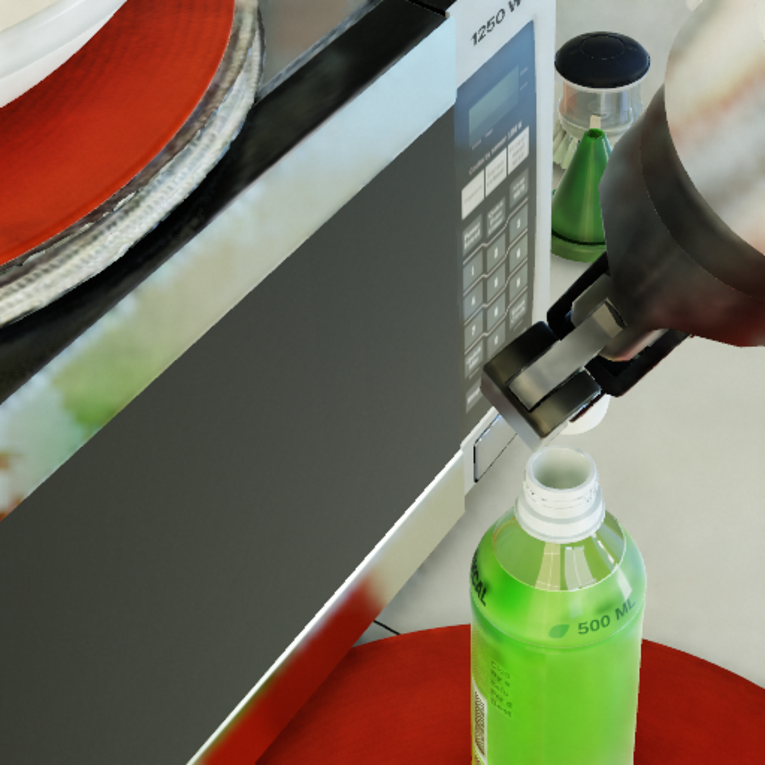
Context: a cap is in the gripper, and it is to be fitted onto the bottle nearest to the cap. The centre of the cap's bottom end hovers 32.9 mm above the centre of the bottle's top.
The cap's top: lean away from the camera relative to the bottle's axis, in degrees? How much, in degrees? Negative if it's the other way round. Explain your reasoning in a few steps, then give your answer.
Bottom at (563, 400)
10 mm back along its center line: (568, 382)
If it were straight, that would be at (563, 378)
The difference has a component of 3.8 px towards the camera
At about 1.97 px/mm, that's 3.8 / 1.97 = 1.9 mm
Its top leans asin(1.9 / 10) = 11° that way, so its bottom points away from the camera
So: -11
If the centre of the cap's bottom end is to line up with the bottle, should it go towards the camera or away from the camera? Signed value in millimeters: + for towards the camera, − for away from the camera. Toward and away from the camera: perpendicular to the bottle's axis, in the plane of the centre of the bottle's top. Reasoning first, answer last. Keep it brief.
Bottom at (563, 400), bottle at (560, 468)
Gap along the axis ≈ 32.9 mm
Pushed straight on, it lands at (561, 468)
Its miss has a component of 0.5 px towards the camera
Scale that way ≈ 1.98 px/mm
Offset = 0.5 / 1.98 = 0.3 mm
So: -0.3
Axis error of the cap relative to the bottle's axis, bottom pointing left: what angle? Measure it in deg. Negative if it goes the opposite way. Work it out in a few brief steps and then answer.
Bottom at (563, 400)
10 mm back along its center line: (568, 382)
If it were straight, that would be at (563, 378)
The difference has a component of 4.4 px right
At about 2.98 px/mm, that's 4.4 / 2.98 = 1.5 mm
Its top leans asin(1.5 / 10) = 9° that way, so its bottom points left
So: 9
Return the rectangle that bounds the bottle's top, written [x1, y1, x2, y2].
[525, 444, 596, 493]
